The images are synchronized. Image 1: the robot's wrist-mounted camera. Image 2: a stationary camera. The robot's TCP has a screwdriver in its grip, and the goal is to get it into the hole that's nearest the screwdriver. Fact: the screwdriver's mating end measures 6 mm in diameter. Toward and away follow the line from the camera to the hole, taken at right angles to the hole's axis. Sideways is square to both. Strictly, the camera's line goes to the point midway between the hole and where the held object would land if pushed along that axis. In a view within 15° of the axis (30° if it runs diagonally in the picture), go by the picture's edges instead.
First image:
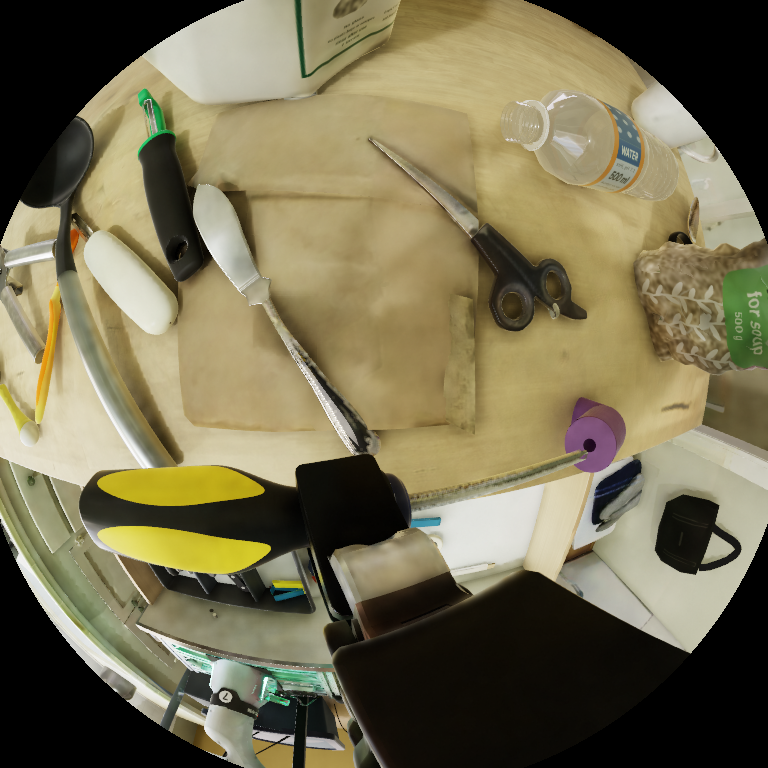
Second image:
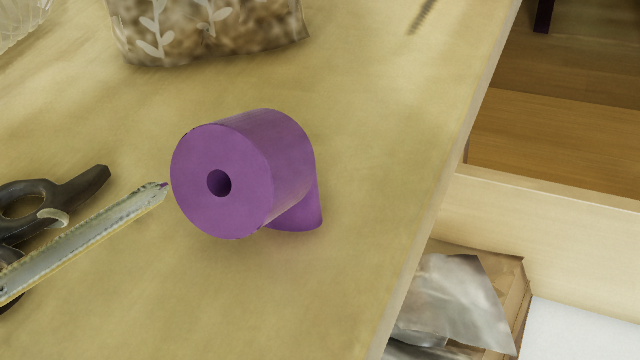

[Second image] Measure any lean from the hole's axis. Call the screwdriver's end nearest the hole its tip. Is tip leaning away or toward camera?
toward
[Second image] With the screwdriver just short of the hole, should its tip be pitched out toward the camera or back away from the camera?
Back away from the camera
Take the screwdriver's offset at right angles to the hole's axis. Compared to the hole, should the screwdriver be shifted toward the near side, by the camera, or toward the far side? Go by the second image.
Toward the near side, 1 mm.
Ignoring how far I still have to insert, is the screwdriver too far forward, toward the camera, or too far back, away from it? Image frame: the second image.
It's too far back.
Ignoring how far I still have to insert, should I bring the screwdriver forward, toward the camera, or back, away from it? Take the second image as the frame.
I should bring it forward.
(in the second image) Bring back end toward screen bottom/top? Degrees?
Toward screen top, 7°
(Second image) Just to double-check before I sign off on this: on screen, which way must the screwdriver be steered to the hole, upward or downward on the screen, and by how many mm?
Downward, 5 mm
